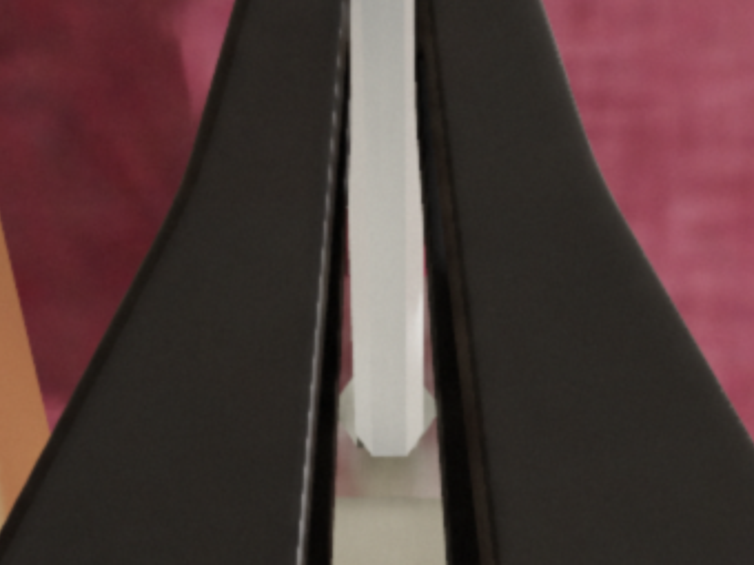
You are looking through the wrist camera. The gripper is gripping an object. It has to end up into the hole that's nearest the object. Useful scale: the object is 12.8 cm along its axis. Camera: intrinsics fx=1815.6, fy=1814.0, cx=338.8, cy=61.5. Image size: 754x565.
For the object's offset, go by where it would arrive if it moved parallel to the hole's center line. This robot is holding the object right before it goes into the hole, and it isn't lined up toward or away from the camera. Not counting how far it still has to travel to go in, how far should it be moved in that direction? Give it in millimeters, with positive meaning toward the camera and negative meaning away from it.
-3.4 mm

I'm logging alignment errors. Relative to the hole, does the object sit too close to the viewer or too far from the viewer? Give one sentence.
It sits too close to the viewer.
